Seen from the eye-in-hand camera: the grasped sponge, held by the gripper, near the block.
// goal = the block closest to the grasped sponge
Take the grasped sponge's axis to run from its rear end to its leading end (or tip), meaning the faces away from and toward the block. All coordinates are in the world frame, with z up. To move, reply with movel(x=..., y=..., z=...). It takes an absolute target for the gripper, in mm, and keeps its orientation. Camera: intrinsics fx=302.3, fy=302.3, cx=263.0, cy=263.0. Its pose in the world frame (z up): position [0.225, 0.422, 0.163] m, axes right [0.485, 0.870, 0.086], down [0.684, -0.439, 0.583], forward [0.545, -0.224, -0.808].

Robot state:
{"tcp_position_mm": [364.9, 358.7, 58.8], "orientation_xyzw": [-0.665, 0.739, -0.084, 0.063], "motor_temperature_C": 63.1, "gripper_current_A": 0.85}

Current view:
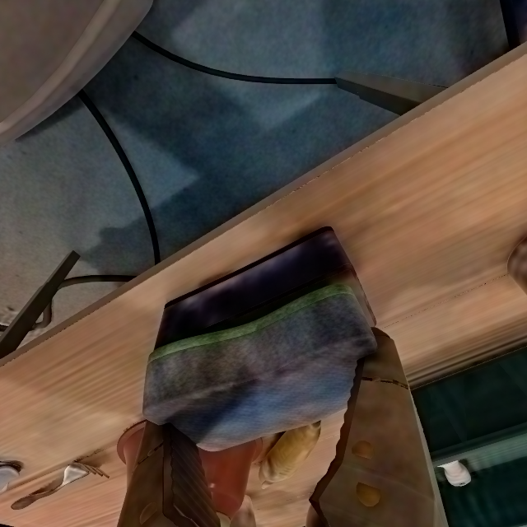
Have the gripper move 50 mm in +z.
movel(x=364.9, y=358.7, z=108.8)
